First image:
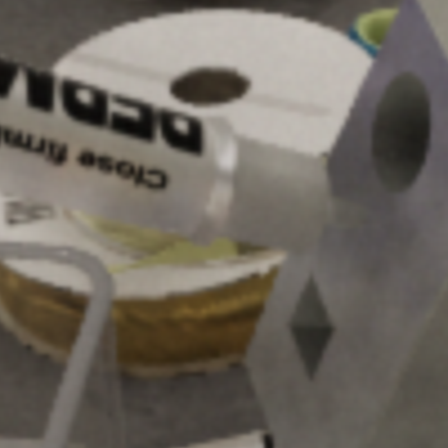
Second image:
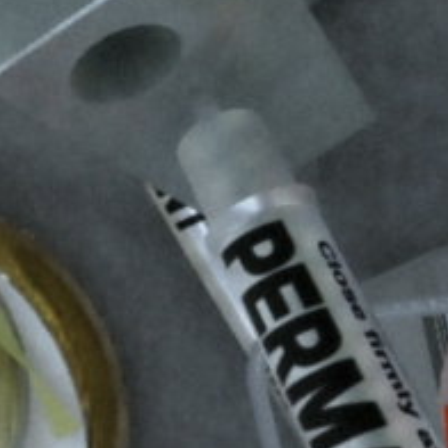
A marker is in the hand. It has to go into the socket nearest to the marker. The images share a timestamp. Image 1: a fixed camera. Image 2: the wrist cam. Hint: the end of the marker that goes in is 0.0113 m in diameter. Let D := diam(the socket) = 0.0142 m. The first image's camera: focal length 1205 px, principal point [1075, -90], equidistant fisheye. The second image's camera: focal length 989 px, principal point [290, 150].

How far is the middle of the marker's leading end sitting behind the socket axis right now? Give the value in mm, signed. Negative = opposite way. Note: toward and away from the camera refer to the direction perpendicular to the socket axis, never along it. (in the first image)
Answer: 3.2
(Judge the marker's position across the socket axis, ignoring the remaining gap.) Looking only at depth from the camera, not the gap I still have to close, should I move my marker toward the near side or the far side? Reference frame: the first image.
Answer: Toward the near side.
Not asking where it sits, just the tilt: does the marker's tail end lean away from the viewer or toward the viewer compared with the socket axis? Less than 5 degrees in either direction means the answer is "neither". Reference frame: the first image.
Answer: neither
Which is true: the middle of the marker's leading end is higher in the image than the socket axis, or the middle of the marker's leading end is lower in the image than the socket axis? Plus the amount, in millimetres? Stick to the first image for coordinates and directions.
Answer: Lower, 10.4 mm
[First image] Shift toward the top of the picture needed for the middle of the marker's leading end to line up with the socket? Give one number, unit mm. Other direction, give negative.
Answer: 10.4
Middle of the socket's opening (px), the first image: [400, 132]
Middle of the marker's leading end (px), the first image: [365, 217]
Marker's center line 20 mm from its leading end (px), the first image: [216, 183]
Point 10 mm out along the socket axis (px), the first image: [326, 119]
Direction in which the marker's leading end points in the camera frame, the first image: [0.43, 0.33, 0.84]
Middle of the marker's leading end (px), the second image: [195, 89]
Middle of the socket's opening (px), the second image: [127, 65]
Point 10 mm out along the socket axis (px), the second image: [160, 131]
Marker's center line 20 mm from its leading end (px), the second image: [258, 214]
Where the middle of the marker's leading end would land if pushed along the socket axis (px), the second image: [189, 78]
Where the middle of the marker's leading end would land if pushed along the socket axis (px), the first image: [379, 219]
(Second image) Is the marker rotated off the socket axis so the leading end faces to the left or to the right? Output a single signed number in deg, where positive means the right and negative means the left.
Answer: 2
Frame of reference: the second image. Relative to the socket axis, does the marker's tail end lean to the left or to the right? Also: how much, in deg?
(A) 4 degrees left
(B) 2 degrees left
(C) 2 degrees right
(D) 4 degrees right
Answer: B
